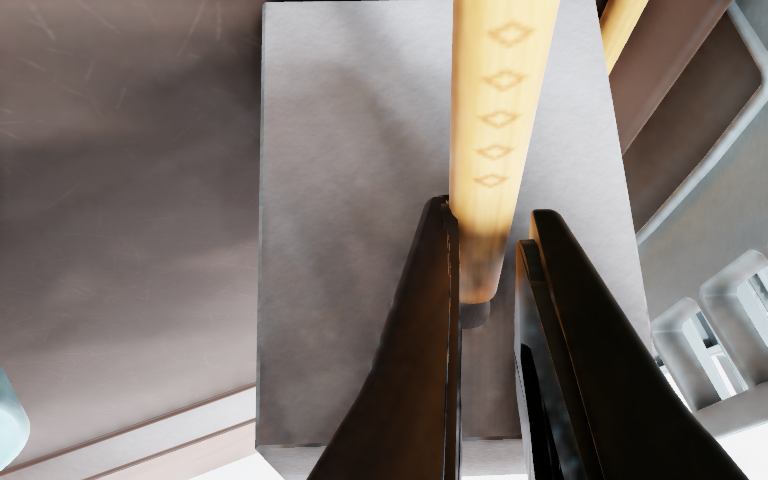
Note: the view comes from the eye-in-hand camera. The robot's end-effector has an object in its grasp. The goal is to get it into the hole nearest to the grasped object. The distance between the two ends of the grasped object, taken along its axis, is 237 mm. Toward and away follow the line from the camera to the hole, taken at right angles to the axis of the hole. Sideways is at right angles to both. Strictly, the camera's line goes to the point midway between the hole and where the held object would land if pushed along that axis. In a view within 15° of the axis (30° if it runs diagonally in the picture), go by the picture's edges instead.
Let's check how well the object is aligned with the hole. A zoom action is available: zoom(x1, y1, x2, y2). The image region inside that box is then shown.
zoom(400, 200, 550, 350)
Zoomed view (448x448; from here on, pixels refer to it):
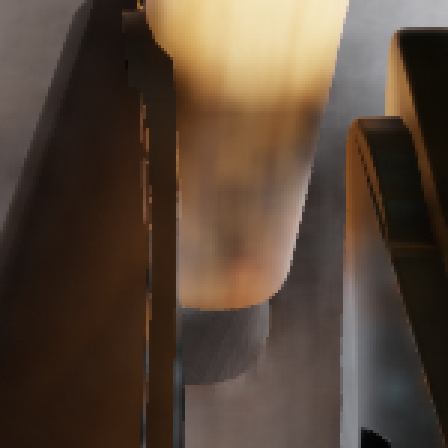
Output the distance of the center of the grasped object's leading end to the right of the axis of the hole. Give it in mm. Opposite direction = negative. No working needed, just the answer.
0.2
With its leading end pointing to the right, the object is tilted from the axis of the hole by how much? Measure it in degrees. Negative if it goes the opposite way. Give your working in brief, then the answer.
Leading end at x=215, y=248
10 mm back along its center line: x=224, y=173
If it were straight, that would be at x=245, y=178
The difference has a component of 21.5 px to the left
At about 22.57 px/mm, that's 21.5 / 22.57 = 1.0 mm
Its back end leans asin(1.0 / 10) = 6° that way, so its leading end points to the right
Final answer: 6
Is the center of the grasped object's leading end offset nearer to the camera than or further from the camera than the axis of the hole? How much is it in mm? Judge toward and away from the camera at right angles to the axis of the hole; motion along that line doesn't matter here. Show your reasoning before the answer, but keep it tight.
Leading end at x=215, y=248, hole at x=187, y=305
Gap along the axis ≈ 2.7 mm
Pushed straight in, it lands at x=207, y=266
Its miss has a component of 43.8 px further from the camera
Scale that way ≈ 19.12 px/mm
Offset = 43.8 / 19.12 = 2.3 mm
Final answer: further, 2.3 mm
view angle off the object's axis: 20°
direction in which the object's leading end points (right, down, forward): [0.06, 0.39, 0.92]
